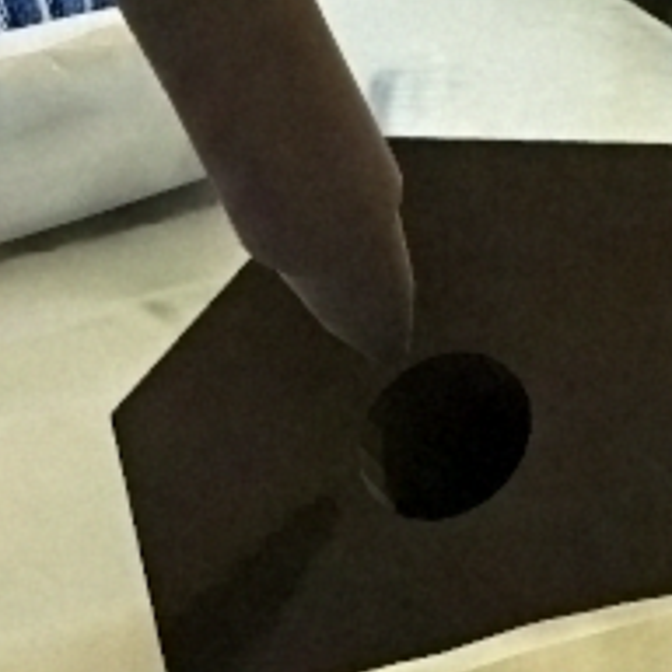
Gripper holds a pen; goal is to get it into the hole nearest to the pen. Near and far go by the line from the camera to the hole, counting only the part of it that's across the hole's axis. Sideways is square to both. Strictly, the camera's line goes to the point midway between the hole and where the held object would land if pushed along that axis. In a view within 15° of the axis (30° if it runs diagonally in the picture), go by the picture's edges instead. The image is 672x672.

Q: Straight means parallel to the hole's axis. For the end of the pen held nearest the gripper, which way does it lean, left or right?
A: right
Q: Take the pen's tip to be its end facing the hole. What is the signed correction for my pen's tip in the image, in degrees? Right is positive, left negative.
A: 10°
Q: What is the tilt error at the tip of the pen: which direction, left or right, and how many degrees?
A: Left, 10°
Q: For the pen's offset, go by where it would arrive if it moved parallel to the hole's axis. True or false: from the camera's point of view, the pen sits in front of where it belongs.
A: False
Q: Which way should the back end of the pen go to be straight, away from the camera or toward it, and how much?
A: Toward the camera, 3 degrees.
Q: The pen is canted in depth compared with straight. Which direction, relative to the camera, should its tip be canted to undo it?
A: Away from the camera
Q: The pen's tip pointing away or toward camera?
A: toward
